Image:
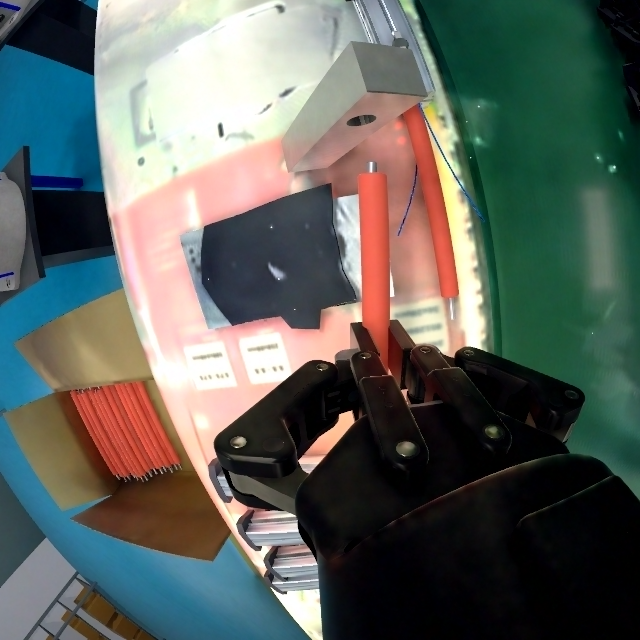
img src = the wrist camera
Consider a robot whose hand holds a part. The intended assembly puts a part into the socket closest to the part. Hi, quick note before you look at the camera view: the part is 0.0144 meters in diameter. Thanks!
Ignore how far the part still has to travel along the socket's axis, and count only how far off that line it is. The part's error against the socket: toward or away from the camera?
Away

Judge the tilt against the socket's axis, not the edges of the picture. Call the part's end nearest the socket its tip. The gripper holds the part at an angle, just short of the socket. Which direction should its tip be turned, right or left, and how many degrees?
Left, 9.7 degrees

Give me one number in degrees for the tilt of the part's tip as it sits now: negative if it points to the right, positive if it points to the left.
-9.7°
